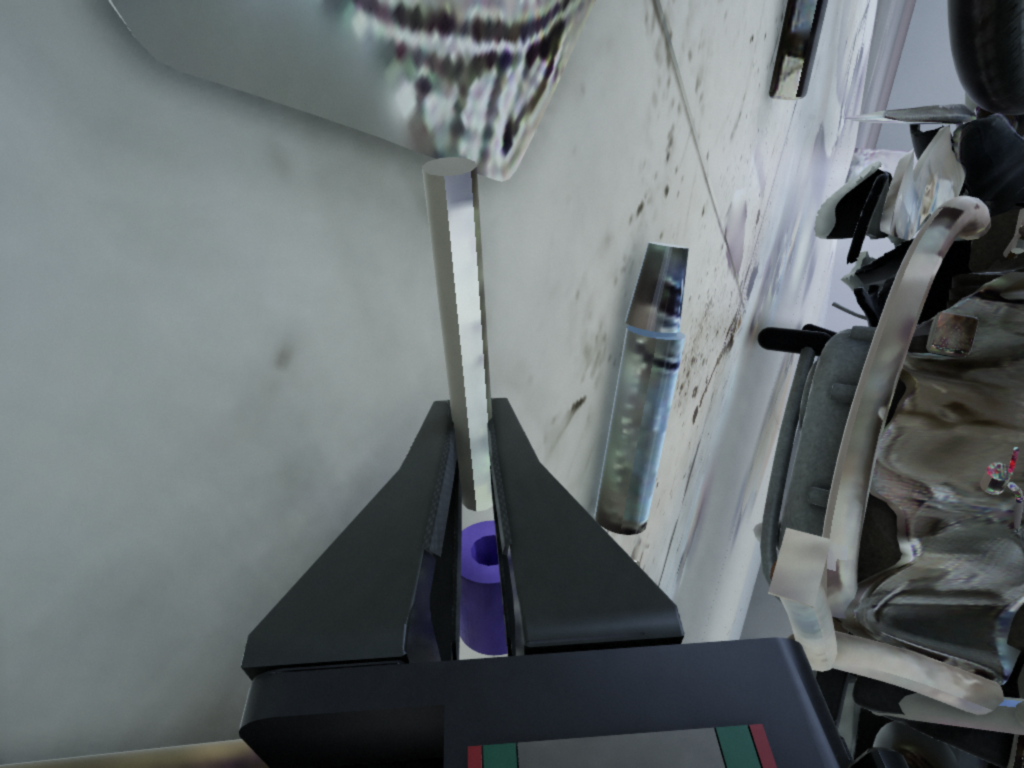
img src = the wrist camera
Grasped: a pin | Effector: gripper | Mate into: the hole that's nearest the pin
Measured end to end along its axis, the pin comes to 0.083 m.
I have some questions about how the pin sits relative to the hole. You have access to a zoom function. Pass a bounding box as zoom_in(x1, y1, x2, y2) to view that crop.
zoom_in(370, 340, 630, 600)
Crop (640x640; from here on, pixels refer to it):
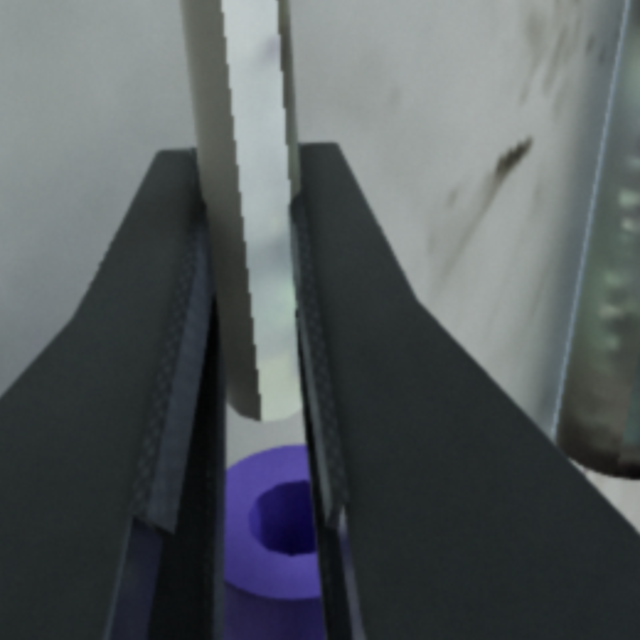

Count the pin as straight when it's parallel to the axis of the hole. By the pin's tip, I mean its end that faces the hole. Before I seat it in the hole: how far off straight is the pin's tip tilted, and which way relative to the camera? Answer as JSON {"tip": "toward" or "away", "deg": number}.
{"tip": "away", "deg": 8}

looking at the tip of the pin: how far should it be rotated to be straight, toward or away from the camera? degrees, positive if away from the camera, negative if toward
-8°

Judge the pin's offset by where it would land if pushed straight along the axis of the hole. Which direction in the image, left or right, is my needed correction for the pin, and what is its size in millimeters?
Right, 2.0 mm

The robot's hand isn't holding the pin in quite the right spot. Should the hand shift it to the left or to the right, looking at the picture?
It should shift it to the right.

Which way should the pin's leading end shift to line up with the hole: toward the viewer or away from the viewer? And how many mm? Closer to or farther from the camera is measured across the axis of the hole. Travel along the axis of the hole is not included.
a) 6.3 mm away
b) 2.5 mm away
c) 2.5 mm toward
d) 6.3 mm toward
c

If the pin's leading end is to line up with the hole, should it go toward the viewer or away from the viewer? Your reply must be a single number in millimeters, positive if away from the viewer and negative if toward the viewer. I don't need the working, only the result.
-2.5

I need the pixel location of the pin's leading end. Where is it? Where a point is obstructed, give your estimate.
[268, 386]

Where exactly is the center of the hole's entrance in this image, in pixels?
[298, 517]

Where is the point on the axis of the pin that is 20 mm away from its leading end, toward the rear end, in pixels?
[255, 246]

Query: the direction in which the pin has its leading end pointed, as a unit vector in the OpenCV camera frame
[0.03, 0.78, 0.63]

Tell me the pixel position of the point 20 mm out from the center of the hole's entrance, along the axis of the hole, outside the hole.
[287, 373]

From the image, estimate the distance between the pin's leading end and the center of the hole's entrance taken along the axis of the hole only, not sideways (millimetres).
16.4

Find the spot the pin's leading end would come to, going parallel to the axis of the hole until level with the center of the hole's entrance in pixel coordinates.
[278, 501]
